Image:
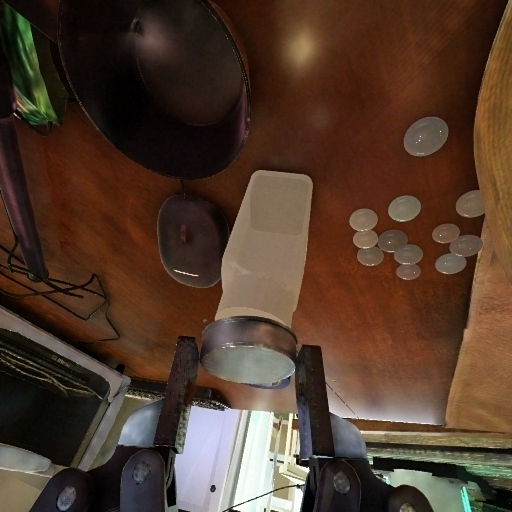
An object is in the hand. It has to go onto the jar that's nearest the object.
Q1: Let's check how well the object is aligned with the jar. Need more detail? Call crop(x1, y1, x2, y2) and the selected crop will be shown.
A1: crop(150, 300, 300, 450)
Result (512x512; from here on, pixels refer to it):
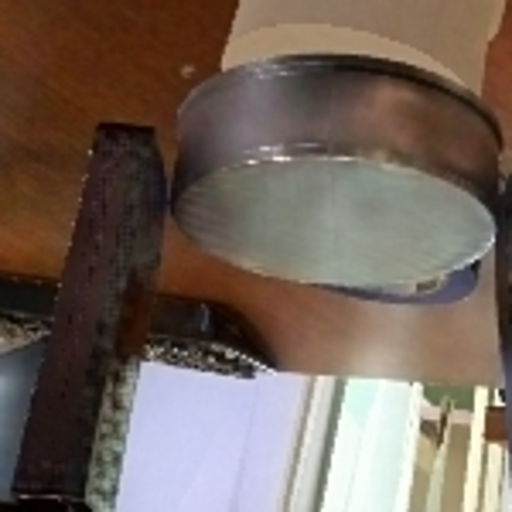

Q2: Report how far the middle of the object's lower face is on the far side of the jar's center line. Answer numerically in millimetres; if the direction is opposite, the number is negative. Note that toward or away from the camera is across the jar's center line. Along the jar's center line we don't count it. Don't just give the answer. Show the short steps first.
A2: Leading end at (339, 138), jar at (347, 97)
Gap along the axis ≈ 8.3 mm
Pushed straight on, it lands at (352, 82)
Its miss has a component of 15.2 px closer to the camera
Scale that way ≈ 3.26 px/mm
Offset = 15.2 / 3.26 = 4.7 mm
=> -4.7

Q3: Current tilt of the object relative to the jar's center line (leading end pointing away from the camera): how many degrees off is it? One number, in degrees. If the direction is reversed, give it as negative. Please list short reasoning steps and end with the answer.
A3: If it were straight, the object would be seen about 66° from end-on
It's seen about 64° from end-on
Its rear end leans 66 - 64 = 2° closer to the camera, so its leading end points farther from the camera
=> 2

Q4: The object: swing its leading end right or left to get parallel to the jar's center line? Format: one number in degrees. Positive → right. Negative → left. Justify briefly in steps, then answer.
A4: Leading end at (339, 138)
10 mm back along its center line: (334, 211)
If it were straight, that would be at (322, 211)
The difference has a component of 11.6 px right
At about 7.88 px/mm, that's 11.6 / 7.88 = 1.5 mm
Its rear end leans asin(1.5 / 10) = 9° that way, so its leading end points left
=> 9
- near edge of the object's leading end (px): (358, 53)
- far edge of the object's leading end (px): (325, 203)
